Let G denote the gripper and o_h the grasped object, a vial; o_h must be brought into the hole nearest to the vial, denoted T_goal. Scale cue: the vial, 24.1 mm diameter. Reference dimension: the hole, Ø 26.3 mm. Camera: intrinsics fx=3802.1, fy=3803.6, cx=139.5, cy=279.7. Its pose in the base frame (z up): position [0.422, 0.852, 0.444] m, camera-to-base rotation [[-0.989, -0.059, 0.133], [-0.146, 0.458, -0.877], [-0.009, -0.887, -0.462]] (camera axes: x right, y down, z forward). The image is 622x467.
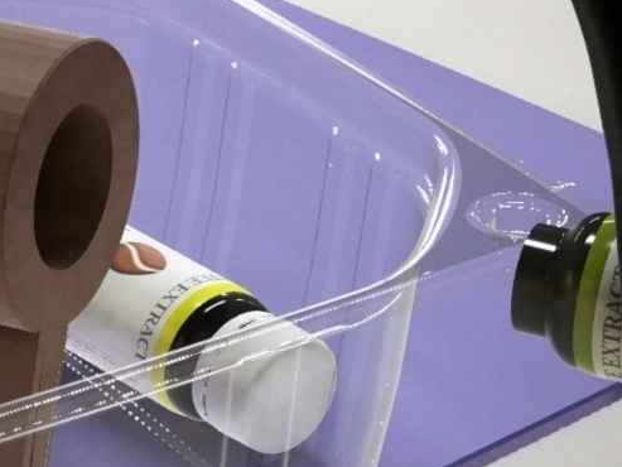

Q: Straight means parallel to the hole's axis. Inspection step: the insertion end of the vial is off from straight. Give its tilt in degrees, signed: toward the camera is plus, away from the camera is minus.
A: 3°
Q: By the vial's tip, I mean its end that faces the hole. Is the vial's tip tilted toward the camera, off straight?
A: Yes.
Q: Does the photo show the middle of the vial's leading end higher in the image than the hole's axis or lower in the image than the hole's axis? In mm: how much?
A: 1 mm higher
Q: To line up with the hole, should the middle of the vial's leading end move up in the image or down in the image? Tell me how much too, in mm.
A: 1 mm down
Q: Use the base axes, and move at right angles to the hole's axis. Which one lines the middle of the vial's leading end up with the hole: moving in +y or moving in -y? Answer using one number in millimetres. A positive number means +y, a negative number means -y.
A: -1
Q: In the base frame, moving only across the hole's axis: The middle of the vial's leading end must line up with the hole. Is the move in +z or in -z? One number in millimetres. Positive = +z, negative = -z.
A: -2
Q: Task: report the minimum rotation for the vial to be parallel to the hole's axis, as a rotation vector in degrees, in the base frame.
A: [0, 1, -2]
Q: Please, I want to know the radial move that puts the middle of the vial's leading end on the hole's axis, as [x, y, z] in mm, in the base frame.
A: [-0.4, -1.3, -1.7]
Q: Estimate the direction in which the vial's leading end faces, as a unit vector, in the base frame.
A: [0.96, -0.27, 0.02]
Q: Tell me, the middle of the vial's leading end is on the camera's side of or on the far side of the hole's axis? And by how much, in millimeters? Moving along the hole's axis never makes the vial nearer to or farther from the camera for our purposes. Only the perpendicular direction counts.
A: 2 mm to the camera's side
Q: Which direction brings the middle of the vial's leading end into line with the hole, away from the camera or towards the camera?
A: Away
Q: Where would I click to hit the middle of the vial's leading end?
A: (529, 277)
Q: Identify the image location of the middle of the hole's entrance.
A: (73, 187)
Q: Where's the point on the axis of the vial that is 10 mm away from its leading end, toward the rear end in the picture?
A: (595, 291)
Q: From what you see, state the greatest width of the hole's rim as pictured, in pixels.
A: 170
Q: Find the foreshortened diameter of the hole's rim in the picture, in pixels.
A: 72
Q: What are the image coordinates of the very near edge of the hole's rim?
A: (37, 179)
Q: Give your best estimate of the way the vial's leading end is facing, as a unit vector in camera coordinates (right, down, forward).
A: [-0.91, -0.20, 0.36]
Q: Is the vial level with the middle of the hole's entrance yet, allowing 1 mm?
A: No
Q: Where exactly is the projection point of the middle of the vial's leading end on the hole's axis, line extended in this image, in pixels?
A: (532, 284)
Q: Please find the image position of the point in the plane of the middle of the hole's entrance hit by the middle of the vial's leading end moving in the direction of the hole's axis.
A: (69, 180)
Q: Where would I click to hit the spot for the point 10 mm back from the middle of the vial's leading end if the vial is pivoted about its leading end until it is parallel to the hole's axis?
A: (594, 291)
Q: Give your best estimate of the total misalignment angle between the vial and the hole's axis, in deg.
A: 3
